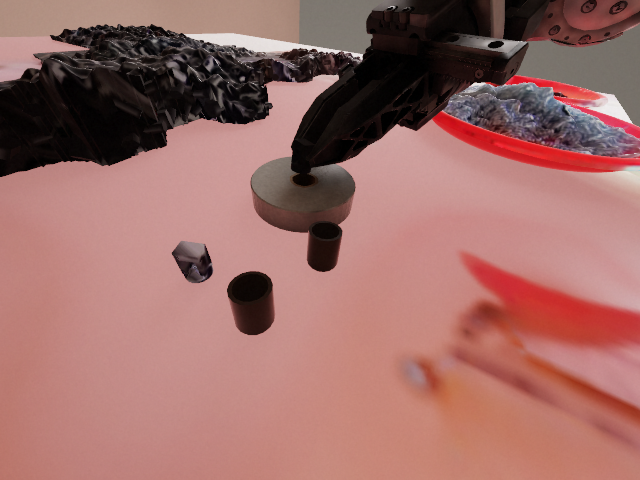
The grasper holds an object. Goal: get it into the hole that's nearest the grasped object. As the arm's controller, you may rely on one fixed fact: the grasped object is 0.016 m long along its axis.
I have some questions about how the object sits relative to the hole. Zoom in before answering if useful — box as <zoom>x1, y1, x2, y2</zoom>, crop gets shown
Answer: <zoom>260, 100, 360, 200</zoom>
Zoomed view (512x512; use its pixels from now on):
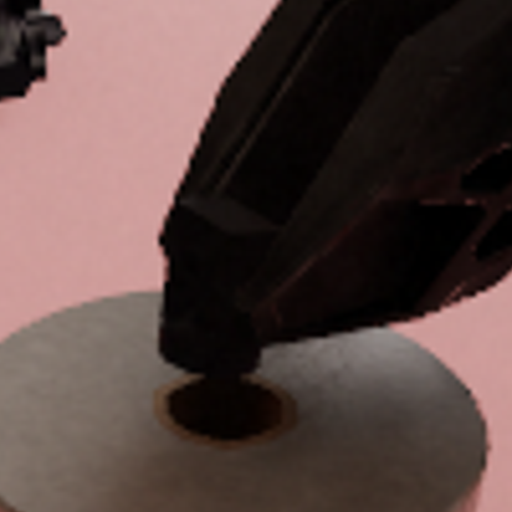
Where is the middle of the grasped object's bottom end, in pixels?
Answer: (207, 360)
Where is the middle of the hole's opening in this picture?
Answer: (225, 407)
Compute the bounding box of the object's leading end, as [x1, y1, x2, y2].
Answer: [156, 338, 258, 383]
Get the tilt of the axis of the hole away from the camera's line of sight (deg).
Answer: 59°
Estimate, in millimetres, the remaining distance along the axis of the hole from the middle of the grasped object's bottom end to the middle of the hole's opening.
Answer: 6.3 mm
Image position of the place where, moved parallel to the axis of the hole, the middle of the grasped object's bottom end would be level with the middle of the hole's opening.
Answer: (206, 409)
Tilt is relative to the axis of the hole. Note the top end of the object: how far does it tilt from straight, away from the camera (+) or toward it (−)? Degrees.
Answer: 6°
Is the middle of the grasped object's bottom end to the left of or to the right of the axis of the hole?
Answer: Left
